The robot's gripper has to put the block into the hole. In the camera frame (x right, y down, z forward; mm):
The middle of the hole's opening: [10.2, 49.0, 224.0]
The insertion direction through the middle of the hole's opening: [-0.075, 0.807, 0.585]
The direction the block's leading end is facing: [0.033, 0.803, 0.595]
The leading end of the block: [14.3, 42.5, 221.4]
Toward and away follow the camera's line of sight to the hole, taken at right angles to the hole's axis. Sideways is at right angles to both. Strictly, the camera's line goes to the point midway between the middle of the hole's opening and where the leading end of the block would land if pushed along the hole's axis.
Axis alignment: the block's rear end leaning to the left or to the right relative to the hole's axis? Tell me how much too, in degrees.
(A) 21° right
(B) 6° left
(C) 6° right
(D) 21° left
B
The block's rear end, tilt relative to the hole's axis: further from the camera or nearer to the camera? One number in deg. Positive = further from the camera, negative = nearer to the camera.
-2
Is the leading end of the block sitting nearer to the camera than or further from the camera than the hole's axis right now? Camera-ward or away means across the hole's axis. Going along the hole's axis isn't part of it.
Further
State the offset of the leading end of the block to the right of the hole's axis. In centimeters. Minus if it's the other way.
0.33
